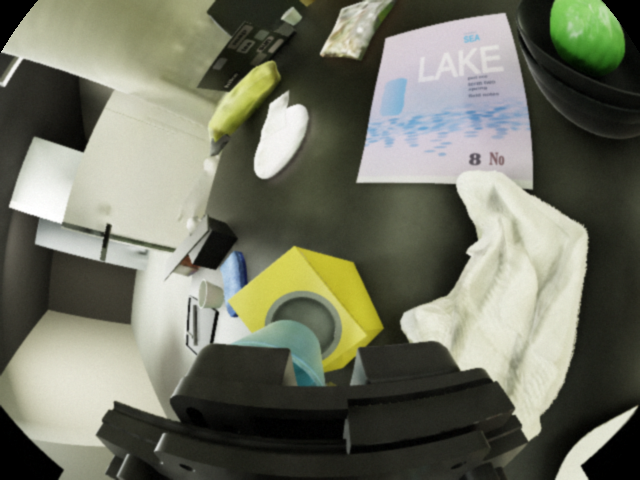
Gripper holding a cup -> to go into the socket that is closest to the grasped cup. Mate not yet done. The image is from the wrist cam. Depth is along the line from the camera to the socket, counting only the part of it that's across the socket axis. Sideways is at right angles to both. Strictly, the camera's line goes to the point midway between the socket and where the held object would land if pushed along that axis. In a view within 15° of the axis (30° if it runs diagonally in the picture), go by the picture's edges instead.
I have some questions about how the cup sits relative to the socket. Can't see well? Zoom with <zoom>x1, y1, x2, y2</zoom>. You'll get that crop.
<zoom>210, 280, 380, 450</zoom>
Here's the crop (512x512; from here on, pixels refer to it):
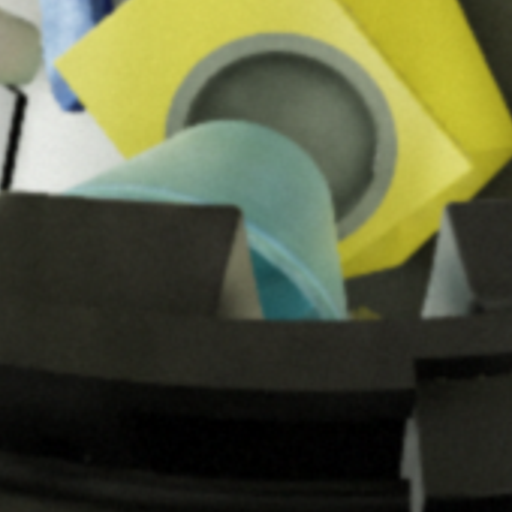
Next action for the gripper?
Swing the cup's back end 6.1° nearer to the camera, pivoting on its leading end. Move the cup 2 mm to the right and 19 mm nearer to the camera. Then push it straight in.
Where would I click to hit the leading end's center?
(237, 207)
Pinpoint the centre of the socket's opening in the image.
(278, 147)
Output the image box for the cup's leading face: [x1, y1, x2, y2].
[146, 118, 333, 288]
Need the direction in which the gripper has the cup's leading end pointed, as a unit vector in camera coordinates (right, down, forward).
[0.10, 0.00, 1.00]
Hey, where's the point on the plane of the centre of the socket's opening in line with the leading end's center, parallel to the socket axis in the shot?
(244, 195)
